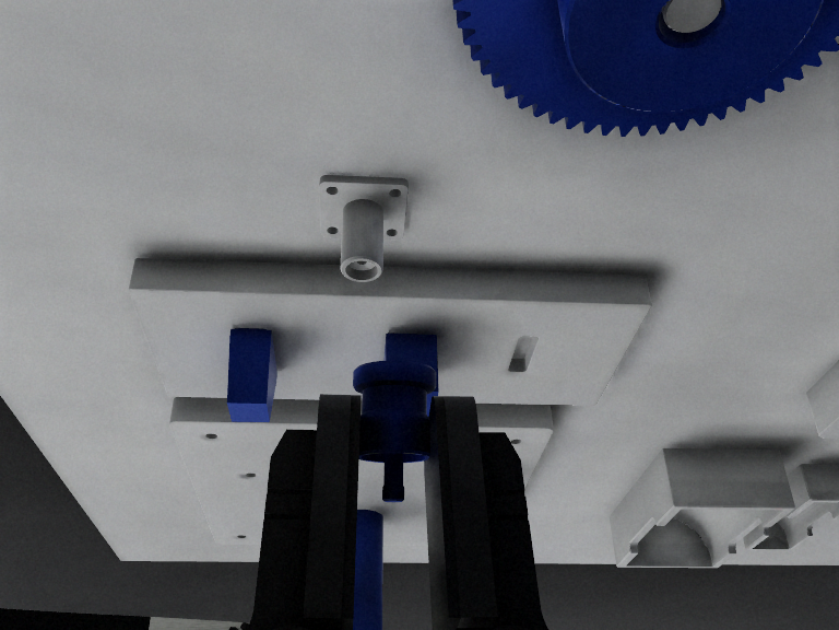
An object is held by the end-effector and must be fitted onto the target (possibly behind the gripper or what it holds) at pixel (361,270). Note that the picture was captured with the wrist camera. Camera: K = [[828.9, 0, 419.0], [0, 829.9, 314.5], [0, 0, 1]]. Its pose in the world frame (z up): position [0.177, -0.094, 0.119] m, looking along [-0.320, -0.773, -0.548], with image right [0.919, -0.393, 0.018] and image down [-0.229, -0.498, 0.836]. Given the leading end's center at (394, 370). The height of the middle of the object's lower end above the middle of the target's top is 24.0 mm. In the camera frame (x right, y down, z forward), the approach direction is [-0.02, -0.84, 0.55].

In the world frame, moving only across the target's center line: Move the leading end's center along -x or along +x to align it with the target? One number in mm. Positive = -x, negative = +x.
+7
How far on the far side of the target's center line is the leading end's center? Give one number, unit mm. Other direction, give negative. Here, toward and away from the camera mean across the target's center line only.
-3
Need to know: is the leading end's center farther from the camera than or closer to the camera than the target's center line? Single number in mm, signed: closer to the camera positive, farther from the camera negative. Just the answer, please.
+3
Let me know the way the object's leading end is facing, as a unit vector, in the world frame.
[0.12, 0.23, -0.96]
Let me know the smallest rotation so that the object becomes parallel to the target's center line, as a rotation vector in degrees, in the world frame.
[-14, 7, 0]
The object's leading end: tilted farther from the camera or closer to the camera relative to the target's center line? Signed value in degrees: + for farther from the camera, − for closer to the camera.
-15
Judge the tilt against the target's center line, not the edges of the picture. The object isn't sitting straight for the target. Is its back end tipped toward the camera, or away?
Away
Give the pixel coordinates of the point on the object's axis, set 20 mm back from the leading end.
(393, 486)
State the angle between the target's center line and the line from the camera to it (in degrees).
54°
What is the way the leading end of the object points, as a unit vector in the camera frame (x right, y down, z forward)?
[0.00, -0.95, 0.31]
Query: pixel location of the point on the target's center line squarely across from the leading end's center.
(358, 379)
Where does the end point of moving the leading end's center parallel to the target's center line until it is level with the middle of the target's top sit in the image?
(394, 260)
